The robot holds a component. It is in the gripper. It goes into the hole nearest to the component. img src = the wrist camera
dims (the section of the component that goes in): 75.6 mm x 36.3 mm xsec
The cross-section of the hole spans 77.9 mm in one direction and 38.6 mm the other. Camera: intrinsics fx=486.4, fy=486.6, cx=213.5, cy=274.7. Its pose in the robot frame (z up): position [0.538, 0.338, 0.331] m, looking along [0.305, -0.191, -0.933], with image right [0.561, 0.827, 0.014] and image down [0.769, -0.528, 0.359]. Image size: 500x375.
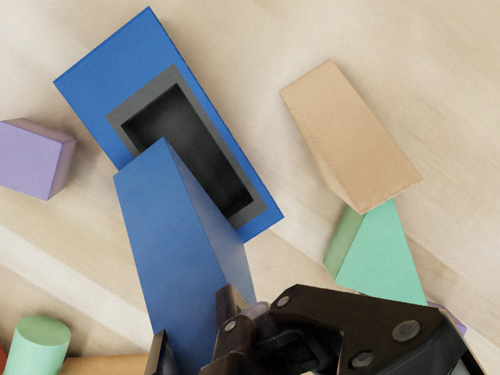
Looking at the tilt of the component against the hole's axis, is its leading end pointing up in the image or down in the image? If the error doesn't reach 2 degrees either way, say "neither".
Up

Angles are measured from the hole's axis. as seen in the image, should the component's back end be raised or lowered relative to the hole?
it should be raised.

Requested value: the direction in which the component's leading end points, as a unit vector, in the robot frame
[-0.06, 0.01, -1.00]

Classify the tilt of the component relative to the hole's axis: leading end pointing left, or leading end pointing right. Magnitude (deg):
1 degree left

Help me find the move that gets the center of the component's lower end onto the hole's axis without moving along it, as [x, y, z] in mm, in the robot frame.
[-17.3, 18.4, 0.0]

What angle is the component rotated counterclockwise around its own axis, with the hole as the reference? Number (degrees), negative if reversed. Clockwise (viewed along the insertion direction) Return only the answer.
2

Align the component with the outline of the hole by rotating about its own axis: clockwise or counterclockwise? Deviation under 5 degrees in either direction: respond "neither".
neither

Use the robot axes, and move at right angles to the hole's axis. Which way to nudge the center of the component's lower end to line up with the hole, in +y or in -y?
+y

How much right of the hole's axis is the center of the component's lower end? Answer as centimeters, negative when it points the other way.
-0.55

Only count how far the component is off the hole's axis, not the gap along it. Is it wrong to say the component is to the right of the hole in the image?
Yes

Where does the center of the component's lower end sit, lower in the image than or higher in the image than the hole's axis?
Lower

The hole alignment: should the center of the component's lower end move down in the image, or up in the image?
Up
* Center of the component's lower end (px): [179, 209]
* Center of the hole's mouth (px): [189, 164]
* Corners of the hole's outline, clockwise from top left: [119, 124], [176, 82], [254, 201], [200, 237]
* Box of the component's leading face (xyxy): [112, 135, 243, 275]
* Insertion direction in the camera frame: [-0.01, -0.36, 0.93]
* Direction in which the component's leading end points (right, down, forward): [-0.04, -0.41, 0.91]
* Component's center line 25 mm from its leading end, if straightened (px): [177, 221]
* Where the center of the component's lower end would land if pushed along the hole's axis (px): [180, 207]
